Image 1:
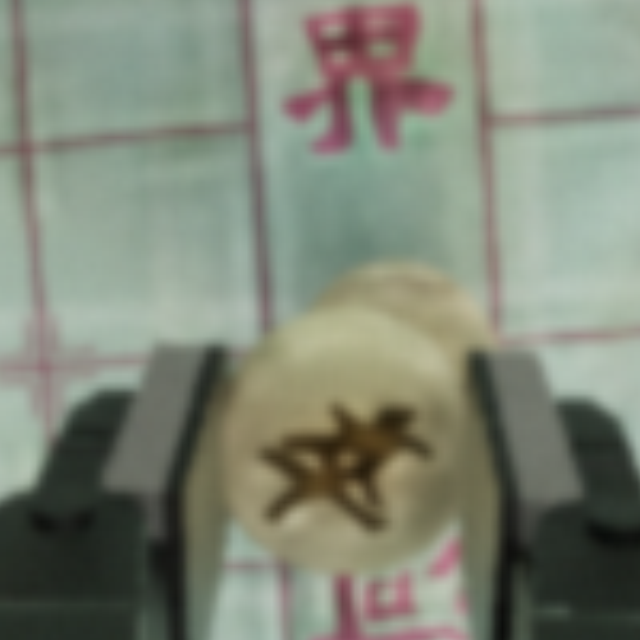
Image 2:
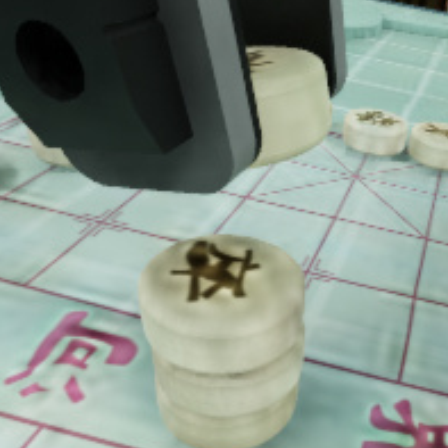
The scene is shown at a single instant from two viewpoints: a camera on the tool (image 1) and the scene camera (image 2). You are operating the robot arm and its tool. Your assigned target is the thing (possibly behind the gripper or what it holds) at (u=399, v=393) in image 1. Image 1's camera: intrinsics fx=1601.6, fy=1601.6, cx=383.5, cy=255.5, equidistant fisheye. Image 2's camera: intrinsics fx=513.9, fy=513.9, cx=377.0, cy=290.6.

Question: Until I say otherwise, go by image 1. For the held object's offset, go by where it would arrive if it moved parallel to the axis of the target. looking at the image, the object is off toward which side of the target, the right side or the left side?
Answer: the left side

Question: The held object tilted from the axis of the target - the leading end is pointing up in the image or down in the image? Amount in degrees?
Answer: 11.6° up
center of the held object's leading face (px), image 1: [345, 423]
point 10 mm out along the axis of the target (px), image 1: [401, 410]
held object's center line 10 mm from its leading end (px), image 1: [344, 464]
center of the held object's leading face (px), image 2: [242, 140]
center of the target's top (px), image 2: [224, 274]
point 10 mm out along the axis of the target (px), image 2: [221, 218]
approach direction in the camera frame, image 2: [-0.15, 0.77, 0.62]
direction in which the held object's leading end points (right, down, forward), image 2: [0.05, 0.81, 0.58]
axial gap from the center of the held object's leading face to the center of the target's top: 19.7 mm
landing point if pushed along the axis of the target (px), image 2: [244, 255]
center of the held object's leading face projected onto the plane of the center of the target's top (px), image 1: [348, 389]
